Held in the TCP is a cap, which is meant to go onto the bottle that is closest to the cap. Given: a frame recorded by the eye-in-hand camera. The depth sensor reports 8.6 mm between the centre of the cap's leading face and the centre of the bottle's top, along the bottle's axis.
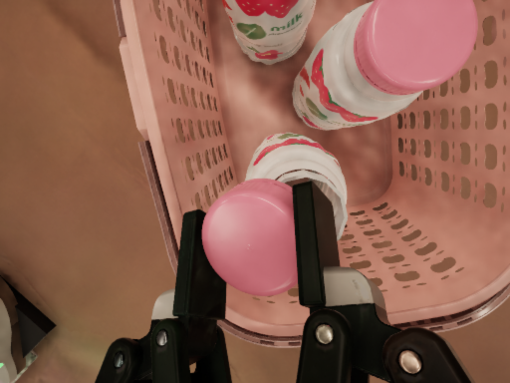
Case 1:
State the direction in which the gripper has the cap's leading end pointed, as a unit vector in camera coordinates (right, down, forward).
[0.36, -0.29, 0.88]
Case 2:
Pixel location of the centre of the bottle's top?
(304, 216)
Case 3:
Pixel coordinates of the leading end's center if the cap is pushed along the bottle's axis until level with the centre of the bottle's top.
(266, 222)
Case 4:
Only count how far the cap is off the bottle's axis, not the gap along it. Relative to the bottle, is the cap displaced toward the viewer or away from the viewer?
Away from the viewer
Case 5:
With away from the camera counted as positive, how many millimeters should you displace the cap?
-1 mm
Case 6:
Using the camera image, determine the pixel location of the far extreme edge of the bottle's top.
(309, 256)
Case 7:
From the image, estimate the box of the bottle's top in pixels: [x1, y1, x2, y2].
[262, 174, 347, 256]
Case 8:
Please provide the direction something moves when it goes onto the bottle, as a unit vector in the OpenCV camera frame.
[0.06, -0.18, 0.98]
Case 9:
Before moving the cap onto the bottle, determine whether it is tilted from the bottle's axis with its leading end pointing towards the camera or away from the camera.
Towards
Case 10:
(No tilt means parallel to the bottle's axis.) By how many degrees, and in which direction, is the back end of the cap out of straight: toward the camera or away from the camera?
5°, away from the camera
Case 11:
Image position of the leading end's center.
(266, 229)
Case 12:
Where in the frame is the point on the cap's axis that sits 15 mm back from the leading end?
(251, 246)
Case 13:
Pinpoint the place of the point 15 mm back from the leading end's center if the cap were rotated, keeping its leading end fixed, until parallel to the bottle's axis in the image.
(265, 241)
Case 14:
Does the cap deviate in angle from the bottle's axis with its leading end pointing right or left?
Right
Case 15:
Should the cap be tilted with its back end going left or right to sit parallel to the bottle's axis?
Right
